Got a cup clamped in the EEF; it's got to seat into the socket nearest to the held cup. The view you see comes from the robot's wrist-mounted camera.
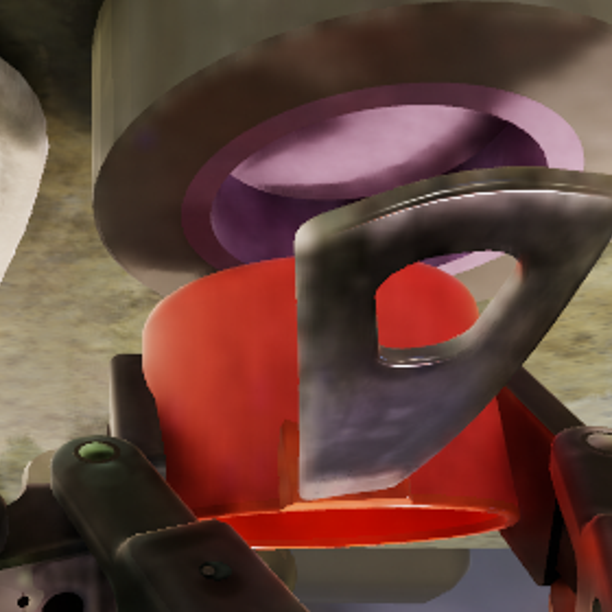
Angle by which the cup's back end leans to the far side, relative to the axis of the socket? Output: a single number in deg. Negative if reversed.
8
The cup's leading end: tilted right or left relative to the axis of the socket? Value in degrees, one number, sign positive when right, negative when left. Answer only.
1
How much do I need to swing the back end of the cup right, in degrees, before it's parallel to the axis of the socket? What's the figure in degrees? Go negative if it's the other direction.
1
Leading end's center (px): (301, 305)
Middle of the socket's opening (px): (372, 206)
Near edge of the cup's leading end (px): (286, 250)
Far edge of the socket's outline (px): (377, 279)
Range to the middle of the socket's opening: 17.0 cm
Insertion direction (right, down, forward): [0.01, -0.89, 0.46]
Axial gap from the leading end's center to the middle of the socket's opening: 0.0168 m
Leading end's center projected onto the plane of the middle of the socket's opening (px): (291, 215)
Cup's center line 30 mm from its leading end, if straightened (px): (322, 489)
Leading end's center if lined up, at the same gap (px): (387, 297)
